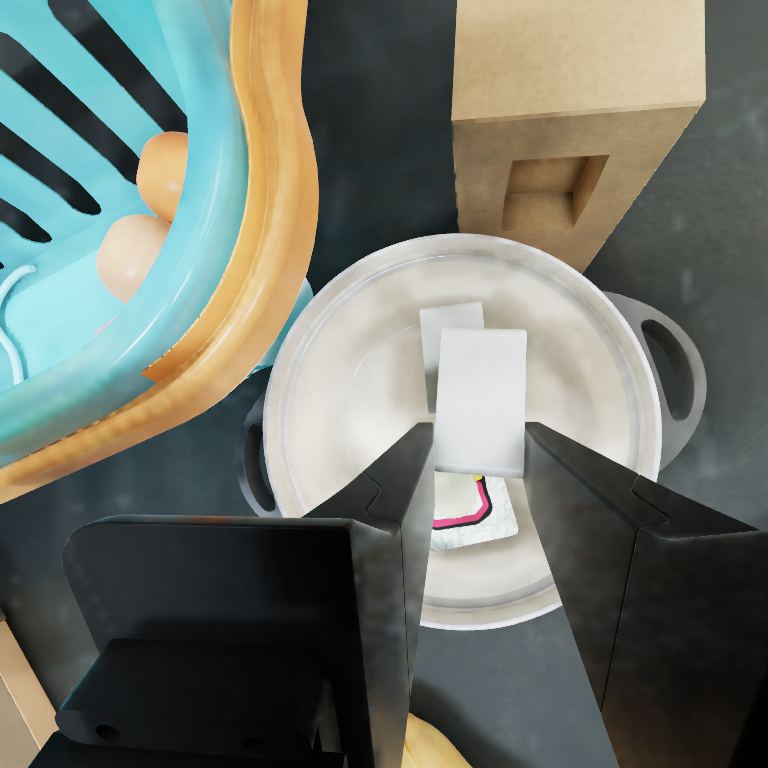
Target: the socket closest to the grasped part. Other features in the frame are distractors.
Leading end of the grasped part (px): (479, 346)
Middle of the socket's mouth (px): (546, 199)
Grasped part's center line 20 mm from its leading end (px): (476, 414)
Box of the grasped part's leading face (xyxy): [441, 324, 527, 363]
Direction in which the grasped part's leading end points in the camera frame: [0.08, -0.98, 0.19]
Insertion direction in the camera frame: [0.06, -0.99, 0.10]
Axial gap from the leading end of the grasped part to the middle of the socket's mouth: 41.7 mm
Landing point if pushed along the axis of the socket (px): (485, 210)
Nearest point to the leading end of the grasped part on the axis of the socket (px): (542, 344)
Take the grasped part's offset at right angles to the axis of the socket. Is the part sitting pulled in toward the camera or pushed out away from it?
Pushed out away from the camera, 3.8 mm.
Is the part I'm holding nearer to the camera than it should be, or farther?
It's farther than it should be.
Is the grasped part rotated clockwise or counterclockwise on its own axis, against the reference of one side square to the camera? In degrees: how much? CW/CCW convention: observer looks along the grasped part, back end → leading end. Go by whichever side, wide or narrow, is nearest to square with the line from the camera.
2 deg clockwise
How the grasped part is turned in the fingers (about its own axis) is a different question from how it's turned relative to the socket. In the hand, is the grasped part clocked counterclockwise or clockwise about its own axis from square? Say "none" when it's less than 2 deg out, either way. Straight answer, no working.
Counterclockwise
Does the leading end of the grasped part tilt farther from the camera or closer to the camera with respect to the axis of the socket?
Farther
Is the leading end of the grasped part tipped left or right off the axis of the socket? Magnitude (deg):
0 deg
